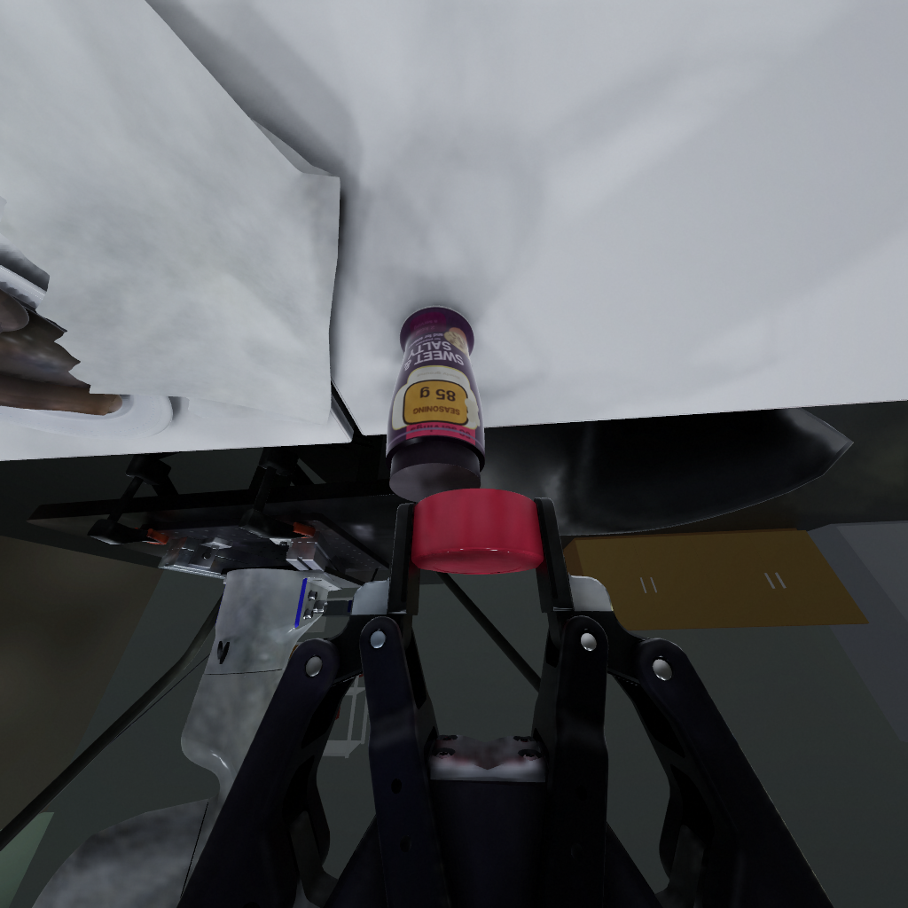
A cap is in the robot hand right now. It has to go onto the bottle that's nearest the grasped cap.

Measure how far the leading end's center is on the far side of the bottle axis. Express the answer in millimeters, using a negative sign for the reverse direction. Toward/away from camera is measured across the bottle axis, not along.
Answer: -8.6

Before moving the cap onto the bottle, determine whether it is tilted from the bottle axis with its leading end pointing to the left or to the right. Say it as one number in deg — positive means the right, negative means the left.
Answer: +2

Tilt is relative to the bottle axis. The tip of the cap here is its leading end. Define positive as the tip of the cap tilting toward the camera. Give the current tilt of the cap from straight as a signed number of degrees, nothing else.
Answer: 2

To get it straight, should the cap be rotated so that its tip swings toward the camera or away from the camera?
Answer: Away from the camera
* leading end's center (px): (475, 512)
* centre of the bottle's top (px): (435, 486)
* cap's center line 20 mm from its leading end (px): (476, 564)
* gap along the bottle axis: 16.5 mm
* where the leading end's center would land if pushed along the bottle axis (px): (472, 476)
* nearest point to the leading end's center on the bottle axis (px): (435, 520)
